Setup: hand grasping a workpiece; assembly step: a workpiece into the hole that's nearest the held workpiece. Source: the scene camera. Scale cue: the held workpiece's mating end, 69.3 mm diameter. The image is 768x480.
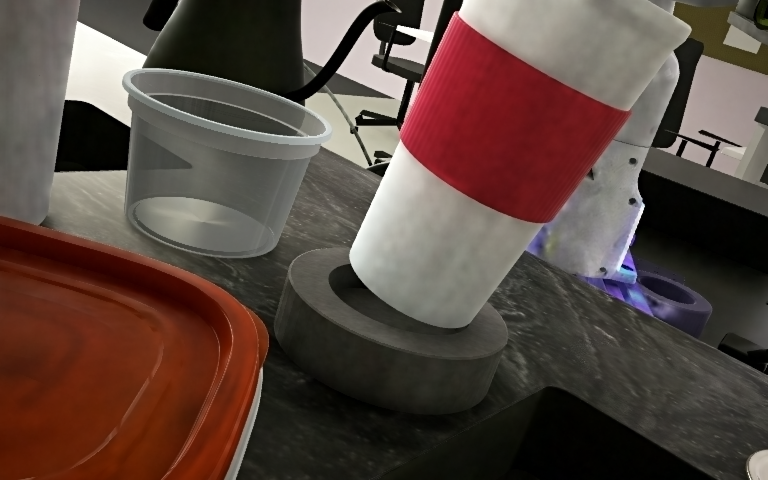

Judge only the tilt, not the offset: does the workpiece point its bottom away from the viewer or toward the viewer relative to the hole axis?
Away
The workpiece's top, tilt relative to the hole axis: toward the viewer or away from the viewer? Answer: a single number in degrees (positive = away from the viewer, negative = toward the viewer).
-3
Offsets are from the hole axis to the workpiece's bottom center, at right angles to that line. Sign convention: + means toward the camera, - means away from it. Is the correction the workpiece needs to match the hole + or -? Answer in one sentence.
The correction is +.
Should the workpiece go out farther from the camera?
No
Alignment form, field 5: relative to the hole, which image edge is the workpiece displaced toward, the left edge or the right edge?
Right edge
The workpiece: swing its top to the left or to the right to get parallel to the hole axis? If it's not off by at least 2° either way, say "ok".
Left
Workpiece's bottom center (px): (411, 283)
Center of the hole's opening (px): (399, 296)
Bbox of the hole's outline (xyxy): [328, 263, 470, 334]
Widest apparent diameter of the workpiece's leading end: 140 px
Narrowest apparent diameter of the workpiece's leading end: 56 px
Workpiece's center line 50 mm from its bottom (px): (462, 198)
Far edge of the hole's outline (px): (408, 272)
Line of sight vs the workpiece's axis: 66°
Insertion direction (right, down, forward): [-0.29, 0.90, 0.32]
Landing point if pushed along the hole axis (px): (406, 297)
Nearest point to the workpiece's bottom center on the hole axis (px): (404, 283)
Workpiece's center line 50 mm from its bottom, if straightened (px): (443, 188)
